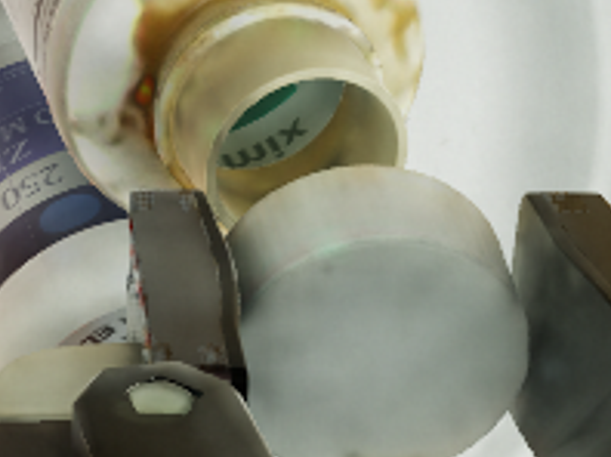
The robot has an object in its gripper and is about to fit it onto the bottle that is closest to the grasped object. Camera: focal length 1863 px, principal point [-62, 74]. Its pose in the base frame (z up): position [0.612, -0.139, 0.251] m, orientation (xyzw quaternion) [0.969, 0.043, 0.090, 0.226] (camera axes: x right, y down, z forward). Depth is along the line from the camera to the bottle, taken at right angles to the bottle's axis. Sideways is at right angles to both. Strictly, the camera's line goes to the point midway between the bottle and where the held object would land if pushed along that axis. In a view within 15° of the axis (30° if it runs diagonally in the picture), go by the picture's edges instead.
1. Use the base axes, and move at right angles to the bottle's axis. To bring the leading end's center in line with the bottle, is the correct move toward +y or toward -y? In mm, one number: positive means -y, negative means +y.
-1.5

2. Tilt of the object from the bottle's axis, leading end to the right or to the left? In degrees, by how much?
9 deg right

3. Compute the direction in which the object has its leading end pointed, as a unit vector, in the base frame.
[0.16, 0.06, -0.99]

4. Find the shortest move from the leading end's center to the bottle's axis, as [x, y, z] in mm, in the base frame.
[2.6, 1.5, 0.0]

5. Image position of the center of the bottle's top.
[308, 163]

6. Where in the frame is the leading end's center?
[353, 289]

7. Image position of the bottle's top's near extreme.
[258, 87]

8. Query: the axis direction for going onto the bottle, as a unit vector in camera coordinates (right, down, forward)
[-0.16, -0.45, 0.88]

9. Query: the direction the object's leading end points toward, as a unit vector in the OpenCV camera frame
[0.01, -0.49, 0.87]

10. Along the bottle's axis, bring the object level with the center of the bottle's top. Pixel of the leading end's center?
[280, 175]

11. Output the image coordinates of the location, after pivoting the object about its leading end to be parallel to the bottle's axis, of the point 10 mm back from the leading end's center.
[394, 352]

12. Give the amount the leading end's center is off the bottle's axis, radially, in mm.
3.0
